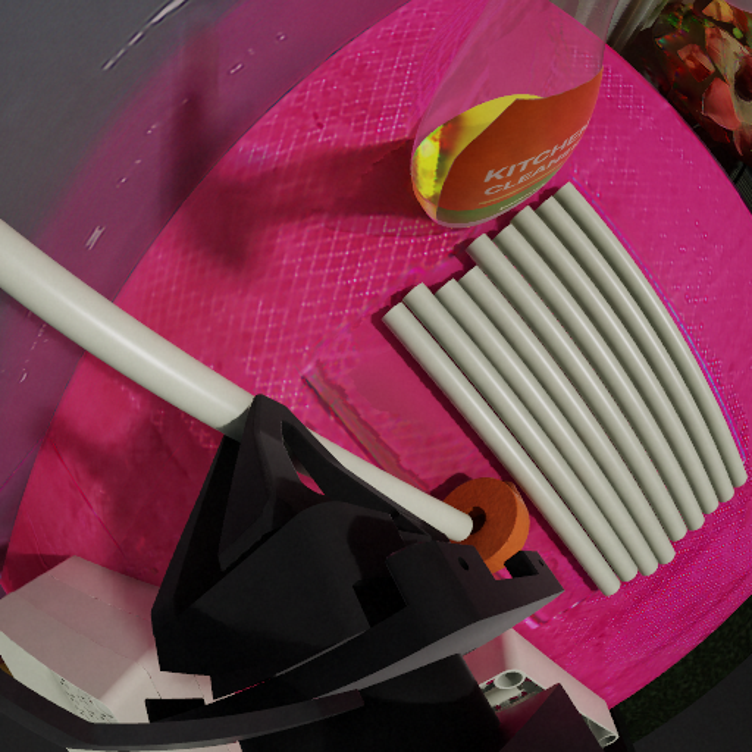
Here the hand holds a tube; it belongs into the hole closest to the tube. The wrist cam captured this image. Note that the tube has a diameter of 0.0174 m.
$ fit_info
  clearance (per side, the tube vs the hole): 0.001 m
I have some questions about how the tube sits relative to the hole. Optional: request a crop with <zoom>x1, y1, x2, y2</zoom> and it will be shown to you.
<zoom>370, 440, 520, 590</zoom>
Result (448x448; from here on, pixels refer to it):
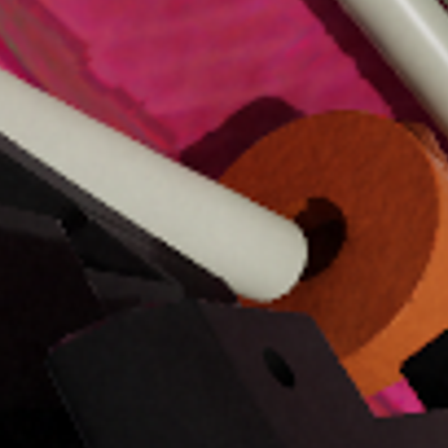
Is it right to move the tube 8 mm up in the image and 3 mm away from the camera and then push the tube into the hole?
No. Tilt the tube's tail end 7.0° up in the image and 5.5° away from the camera, pivoting on its leading end. Then make that move, and guide it straight in.
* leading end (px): [267, 258]
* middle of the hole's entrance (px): [304, 238]
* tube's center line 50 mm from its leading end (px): [112, 187]
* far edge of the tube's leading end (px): [240, 237]
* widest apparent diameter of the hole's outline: 95 px
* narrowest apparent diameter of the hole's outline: 72 px
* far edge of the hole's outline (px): [276, 217]
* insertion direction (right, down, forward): [0.64, 0.63, 0.45]
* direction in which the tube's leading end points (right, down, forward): [0.67, 0.51, 0.54]
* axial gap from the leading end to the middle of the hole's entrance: 9 mm
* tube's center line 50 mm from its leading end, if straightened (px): [118, 145]
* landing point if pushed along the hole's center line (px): [290, 275]
